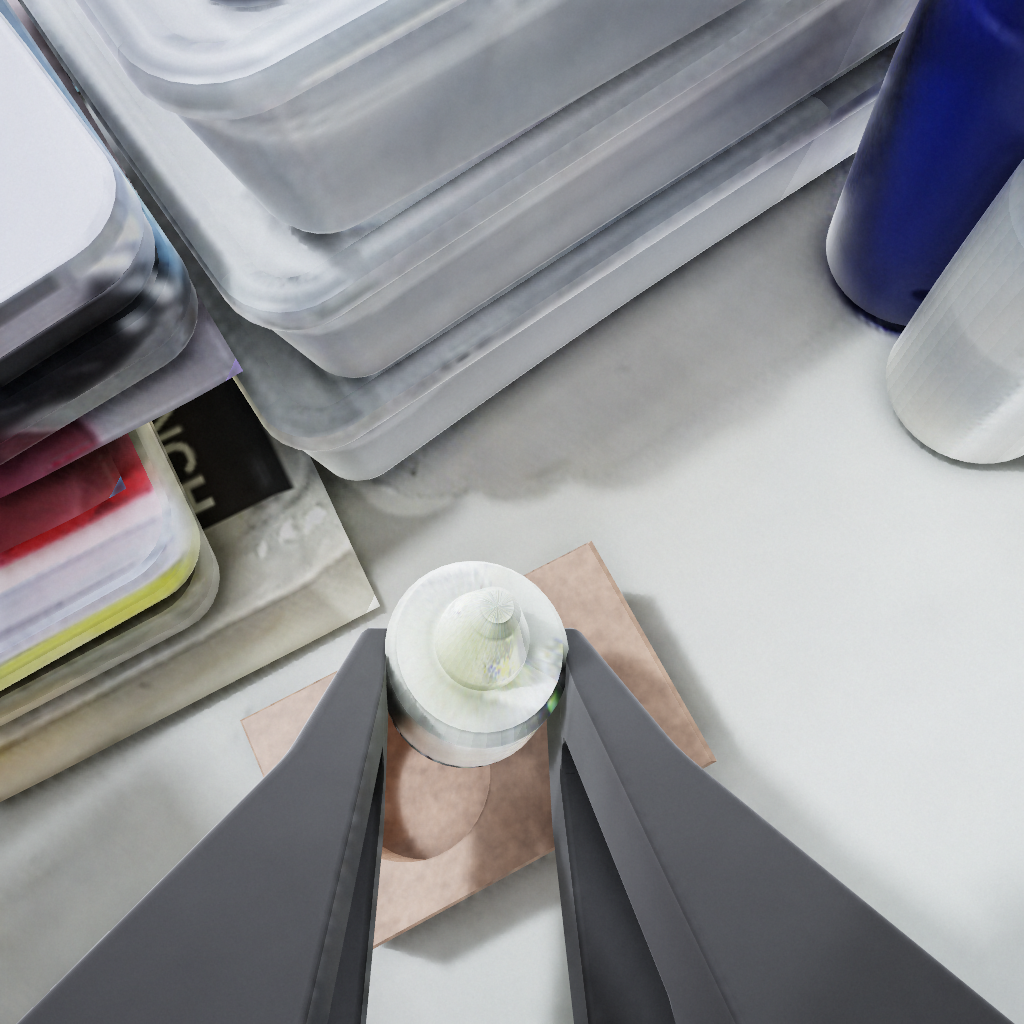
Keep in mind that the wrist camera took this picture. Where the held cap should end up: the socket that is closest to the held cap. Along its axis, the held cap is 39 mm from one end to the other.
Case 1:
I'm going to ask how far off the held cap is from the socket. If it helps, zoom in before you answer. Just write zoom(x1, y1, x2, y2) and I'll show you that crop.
zoom(270, 490, 740, 960)
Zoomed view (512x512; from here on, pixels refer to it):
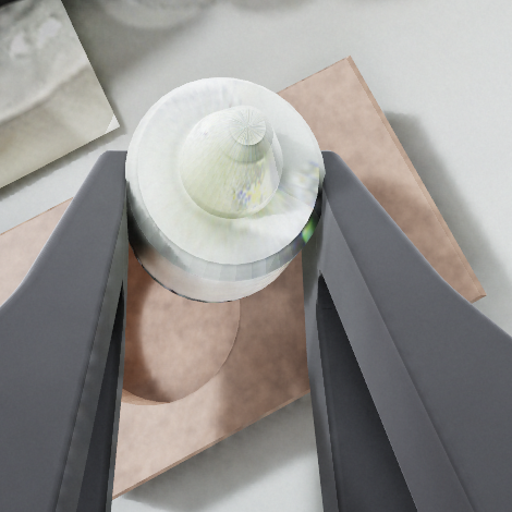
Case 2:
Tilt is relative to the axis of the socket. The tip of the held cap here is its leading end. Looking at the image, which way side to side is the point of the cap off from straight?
Left
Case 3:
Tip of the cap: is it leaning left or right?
Left.
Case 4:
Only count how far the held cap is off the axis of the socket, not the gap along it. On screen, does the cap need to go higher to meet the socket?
No
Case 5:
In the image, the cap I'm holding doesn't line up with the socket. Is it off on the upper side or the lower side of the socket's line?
upper
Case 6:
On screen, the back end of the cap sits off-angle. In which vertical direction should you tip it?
Down
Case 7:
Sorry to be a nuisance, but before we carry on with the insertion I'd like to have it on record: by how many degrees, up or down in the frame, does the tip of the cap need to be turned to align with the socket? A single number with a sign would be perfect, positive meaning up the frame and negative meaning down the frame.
+4°
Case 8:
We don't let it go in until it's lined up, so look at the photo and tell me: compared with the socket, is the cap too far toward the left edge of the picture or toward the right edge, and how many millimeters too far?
Toward the right edge, 12.0 mm
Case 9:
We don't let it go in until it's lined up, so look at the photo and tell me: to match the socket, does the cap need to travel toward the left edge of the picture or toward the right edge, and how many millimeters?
Toward the left edge, 12.0 mm
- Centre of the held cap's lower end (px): (211, 213)
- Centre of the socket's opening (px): (146, 306)
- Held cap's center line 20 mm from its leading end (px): (223, 173)
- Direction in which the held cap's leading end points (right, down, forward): [-0.11, 0.38, 0.92]
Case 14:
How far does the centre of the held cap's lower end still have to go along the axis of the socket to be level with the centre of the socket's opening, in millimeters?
Can't tell exactly when looking along the axis: probably 19 to 37 mm. A look from the side would settle it.
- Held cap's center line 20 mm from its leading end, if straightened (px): (194, 185)
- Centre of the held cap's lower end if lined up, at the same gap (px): (114, 292)
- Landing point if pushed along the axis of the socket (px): (228, 240)
